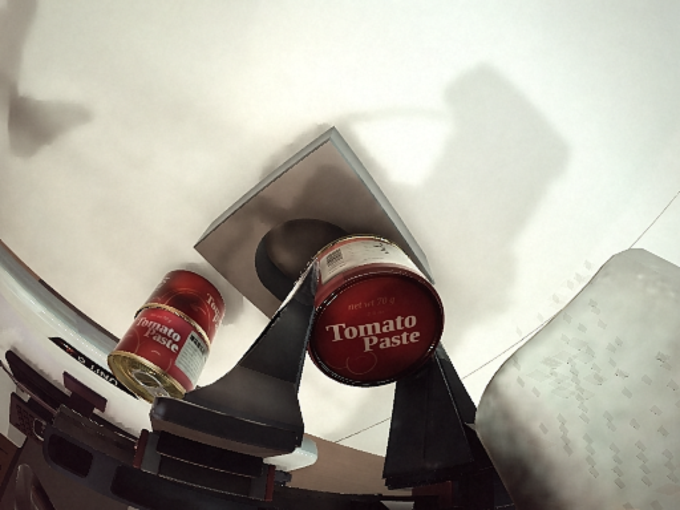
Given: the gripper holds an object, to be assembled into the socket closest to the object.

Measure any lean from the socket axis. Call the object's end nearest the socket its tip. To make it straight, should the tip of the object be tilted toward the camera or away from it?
The tip should be tilted 15° toward the camera.
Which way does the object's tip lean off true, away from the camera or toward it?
Away
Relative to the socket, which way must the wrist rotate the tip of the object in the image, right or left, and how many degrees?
Right, 7 degrees
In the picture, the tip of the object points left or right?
left
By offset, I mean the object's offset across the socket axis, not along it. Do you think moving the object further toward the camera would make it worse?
No
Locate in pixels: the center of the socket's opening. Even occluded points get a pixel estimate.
(309, 269)
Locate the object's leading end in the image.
(360, 289)
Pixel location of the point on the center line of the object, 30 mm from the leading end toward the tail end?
(373, 323)
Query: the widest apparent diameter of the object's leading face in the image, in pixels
115 px
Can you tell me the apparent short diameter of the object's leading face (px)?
102 px
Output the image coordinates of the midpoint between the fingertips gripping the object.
(363, 298)
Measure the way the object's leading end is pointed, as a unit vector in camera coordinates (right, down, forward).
[-0.11, -0.33, 0.94]
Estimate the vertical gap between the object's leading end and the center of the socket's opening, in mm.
9.8 mm
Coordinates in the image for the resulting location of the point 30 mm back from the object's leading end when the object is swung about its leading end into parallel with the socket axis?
(361, 338)
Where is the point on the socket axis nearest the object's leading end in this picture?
(307, 281)
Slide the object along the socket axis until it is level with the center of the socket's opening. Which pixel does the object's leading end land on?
(359, 276)
